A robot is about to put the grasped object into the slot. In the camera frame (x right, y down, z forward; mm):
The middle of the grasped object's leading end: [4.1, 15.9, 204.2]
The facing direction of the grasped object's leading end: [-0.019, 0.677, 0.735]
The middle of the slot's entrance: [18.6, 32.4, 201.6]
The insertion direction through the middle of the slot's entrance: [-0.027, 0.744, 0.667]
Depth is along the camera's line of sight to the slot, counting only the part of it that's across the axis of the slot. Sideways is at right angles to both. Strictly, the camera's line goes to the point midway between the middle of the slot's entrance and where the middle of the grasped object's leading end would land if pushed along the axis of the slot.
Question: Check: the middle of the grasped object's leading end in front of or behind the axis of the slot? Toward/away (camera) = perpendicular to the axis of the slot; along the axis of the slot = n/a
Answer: Behind

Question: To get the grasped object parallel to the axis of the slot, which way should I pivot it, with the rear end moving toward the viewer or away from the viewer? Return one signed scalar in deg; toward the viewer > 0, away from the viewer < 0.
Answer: -5

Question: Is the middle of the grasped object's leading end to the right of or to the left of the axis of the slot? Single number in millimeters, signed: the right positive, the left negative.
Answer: -16.2
